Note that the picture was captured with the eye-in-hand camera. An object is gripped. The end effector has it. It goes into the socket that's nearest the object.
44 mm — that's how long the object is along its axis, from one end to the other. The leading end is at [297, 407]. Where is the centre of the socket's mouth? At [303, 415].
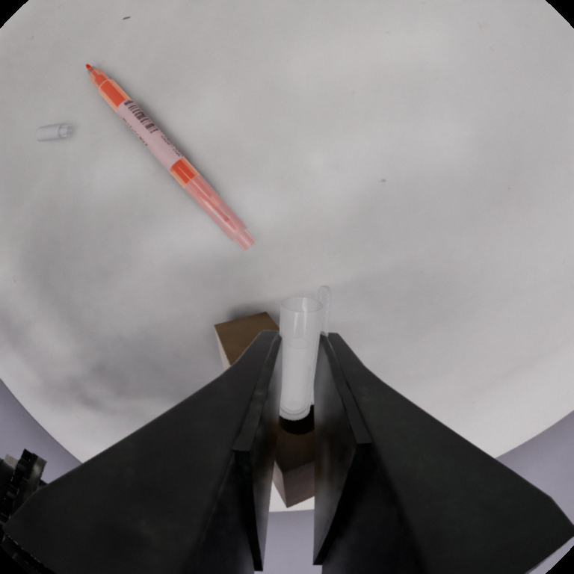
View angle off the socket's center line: 36 degrees
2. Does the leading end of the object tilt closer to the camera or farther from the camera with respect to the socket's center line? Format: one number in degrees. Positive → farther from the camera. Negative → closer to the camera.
-8
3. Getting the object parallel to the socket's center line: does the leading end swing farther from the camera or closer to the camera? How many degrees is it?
Farther, 8 degrees
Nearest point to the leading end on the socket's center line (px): [303, 412]
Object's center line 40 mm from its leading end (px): [307, 301]
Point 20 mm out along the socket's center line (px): [303, 376]
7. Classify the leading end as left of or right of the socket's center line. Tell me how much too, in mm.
Left, 2 mm
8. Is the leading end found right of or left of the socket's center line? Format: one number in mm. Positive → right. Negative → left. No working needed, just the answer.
-2
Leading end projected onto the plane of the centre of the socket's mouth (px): [297, 410]
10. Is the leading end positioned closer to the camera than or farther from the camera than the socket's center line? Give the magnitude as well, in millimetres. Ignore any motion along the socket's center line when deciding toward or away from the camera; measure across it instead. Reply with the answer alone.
Farther, 2 mm
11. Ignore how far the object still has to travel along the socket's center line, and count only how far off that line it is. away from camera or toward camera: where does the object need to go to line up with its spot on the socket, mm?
toward camera, 2 mm
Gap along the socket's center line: 2 mm
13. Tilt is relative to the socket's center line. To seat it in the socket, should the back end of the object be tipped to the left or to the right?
left
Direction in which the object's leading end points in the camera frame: [-0.05, 0.95, 0.31]
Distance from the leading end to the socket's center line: 3 mm
